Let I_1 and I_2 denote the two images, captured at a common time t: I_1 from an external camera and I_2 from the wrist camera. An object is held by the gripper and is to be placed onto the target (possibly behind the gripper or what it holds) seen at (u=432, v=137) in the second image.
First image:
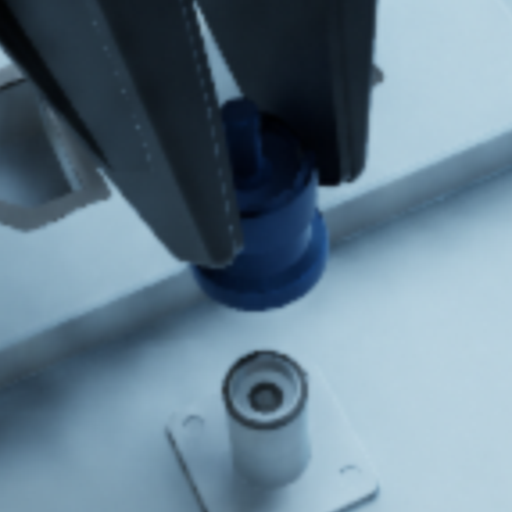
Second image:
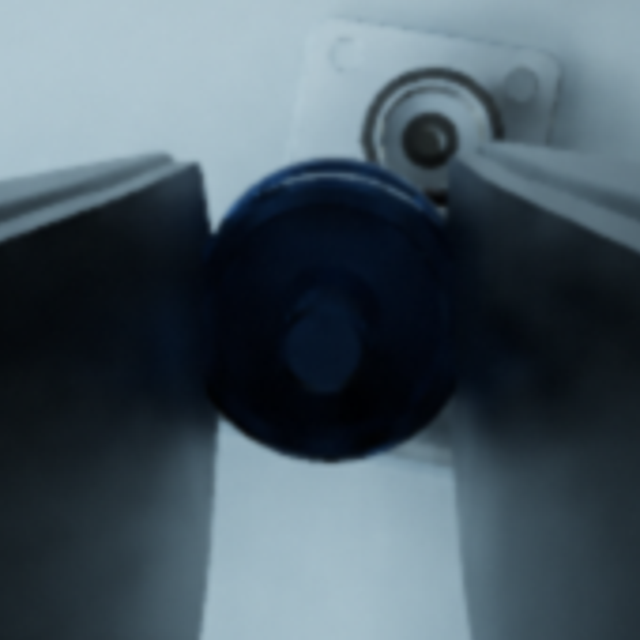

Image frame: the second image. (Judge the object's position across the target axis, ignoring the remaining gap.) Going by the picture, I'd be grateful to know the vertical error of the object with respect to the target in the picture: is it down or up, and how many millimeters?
Down, 9 mm
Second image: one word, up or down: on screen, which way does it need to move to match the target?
up
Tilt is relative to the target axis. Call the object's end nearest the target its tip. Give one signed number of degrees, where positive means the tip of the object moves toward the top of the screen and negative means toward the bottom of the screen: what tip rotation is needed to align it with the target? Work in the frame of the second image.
-5
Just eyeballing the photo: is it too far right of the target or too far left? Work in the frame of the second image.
It's too far left.
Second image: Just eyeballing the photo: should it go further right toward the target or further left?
It should go further right.
